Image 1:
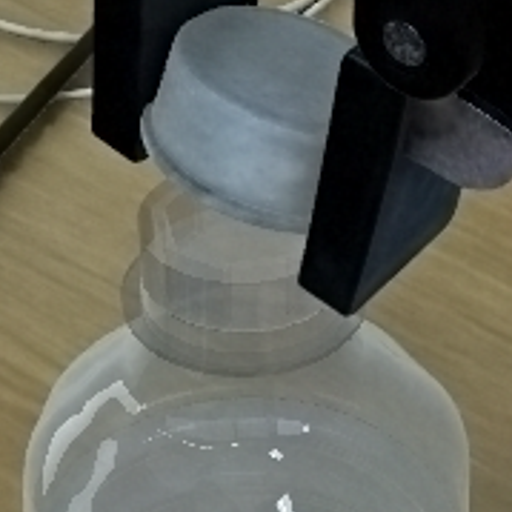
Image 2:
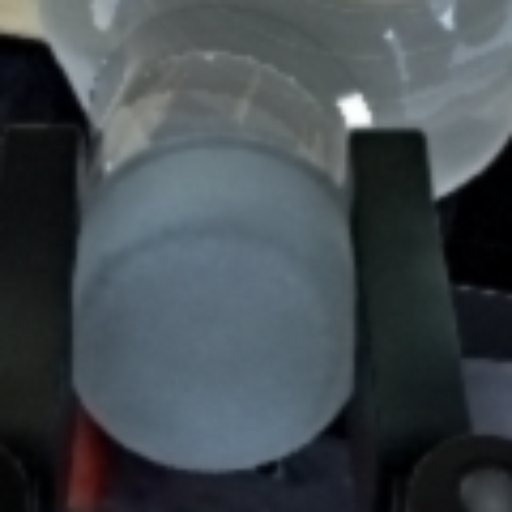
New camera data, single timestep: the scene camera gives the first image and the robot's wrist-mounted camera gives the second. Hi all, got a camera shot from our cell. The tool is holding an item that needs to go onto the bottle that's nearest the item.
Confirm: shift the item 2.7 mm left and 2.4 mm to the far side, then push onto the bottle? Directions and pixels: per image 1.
Not yet. Tilt the item's tail end 17° left, pivoting on its leading end. Then make that move, and guide it straight on.
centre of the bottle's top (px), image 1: (242, 215)
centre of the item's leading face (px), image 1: (264, 153)
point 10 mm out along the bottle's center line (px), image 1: (240, 144)
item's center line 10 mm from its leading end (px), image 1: (289, 81)
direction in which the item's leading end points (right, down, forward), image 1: [-0.18, 0.68, 0.71]
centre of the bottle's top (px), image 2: (204, 202)
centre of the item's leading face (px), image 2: (215, 274)
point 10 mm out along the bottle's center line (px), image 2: (178, 265)
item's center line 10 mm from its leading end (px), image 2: (215, 330)
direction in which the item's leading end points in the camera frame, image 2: [-0.05, -0.24, 0.97]
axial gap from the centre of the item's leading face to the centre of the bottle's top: 10.3 mm
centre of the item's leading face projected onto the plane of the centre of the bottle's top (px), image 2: (240, 209)
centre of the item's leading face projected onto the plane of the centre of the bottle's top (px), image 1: (265, 226)
